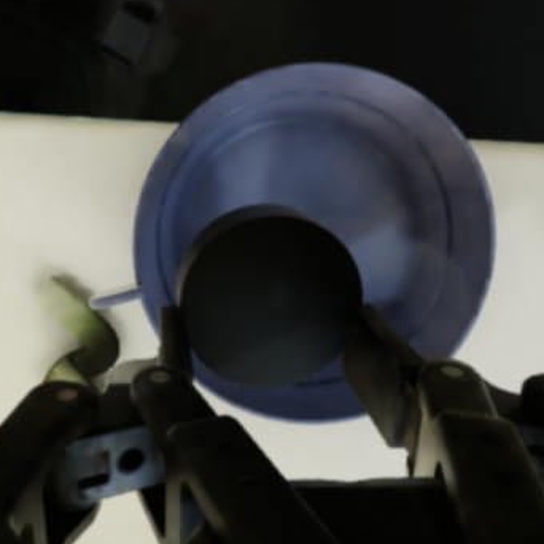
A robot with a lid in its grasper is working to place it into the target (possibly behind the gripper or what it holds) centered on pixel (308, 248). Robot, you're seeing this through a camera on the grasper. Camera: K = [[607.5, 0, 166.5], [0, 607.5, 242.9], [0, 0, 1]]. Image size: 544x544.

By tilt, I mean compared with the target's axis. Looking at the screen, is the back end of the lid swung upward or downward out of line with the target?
downward
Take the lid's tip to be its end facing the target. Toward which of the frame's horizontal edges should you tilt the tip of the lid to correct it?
Toward the bottom edge
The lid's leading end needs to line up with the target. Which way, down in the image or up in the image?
Up
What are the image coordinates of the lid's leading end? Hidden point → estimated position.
[260, 286]
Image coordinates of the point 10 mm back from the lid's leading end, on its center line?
[268, 299]
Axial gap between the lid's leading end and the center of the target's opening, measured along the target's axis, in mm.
Hard to tell when looking along the axis: about 3 to 22 mm. A look from the side would help.
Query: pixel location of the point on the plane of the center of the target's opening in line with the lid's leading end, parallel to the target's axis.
[260, 282]
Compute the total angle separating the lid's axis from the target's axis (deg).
14
